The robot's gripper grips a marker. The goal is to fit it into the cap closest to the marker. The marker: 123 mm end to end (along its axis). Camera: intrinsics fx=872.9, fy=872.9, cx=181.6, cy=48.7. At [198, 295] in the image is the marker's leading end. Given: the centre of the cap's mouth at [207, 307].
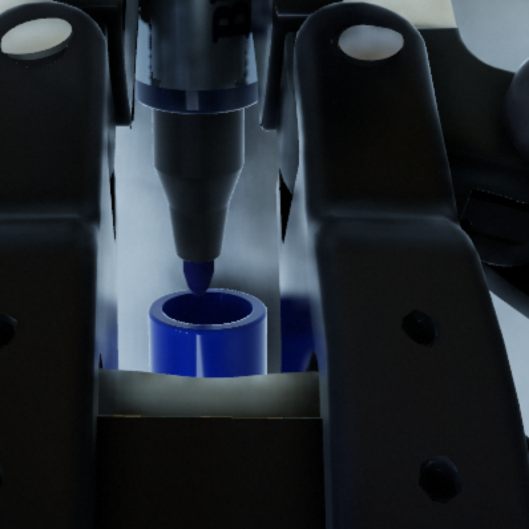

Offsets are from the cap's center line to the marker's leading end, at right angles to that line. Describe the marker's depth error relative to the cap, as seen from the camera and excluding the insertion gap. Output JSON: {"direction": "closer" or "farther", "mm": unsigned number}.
{"direction": "closer", "mm": 1.1}
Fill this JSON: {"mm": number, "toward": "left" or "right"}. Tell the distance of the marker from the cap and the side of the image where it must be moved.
{"mm": 1.3, "toward": "right"}
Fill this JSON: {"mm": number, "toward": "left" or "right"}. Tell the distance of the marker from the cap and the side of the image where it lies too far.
{"mm": 1.3, "toward": "left"}
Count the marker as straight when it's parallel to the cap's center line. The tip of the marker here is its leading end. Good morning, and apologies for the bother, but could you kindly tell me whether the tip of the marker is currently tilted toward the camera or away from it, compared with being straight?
Away
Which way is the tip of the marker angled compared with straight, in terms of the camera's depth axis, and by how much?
Away from the camera, 10°
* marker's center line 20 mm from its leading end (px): [198, 168]
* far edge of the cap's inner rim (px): [207, 292]
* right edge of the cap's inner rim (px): [253, 307]
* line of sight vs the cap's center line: 70°
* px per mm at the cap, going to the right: 6.7
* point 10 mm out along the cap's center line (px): [206, 242]
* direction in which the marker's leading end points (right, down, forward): [0.01, 0.97, 0.23]
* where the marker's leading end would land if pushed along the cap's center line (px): [198, 310]
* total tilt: 10°
